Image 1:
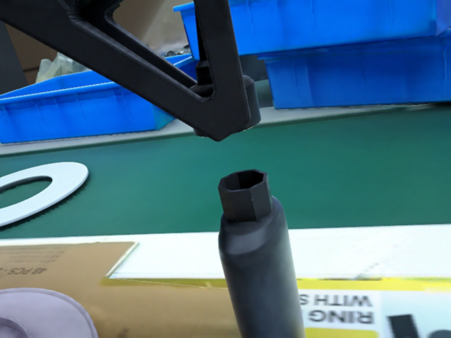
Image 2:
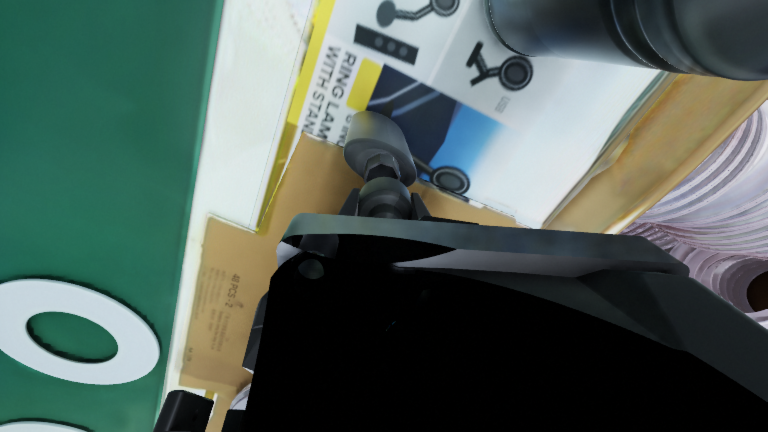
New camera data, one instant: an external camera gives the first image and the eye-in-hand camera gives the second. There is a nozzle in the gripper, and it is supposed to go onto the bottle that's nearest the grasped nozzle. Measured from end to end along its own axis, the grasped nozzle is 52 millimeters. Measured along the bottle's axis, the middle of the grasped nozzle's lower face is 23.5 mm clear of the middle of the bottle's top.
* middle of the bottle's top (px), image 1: (242, 180)
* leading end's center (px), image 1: (227, 126)
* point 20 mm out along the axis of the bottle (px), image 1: (232, 133)
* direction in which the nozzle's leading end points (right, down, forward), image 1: [0.21, 0.92, 0.34]
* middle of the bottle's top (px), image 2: (382, 179)
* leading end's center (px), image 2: (384, 200)
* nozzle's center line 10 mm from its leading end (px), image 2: (384, 210)
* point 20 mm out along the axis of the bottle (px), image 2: (383, 194)
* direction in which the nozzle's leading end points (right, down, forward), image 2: [-0.01, -0.51, 0.86]
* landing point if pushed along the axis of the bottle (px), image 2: (382, 181)
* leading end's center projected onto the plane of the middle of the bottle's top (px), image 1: (239, 181)

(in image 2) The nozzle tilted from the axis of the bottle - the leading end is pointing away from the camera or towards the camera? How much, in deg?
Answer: 0°

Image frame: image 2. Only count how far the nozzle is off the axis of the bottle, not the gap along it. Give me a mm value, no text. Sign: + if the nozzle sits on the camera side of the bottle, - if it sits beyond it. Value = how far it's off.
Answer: -1.5

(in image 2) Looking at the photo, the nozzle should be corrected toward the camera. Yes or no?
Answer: Yes

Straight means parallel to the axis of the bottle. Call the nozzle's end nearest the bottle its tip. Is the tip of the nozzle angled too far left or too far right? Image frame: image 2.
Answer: Too far right

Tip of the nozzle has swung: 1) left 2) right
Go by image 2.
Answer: 2

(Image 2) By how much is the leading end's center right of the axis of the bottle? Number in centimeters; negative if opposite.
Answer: 0.02

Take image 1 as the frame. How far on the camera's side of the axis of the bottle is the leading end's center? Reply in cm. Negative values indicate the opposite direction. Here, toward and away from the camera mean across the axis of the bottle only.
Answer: 0.05

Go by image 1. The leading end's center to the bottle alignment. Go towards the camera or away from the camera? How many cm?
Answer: 0.05 cm away
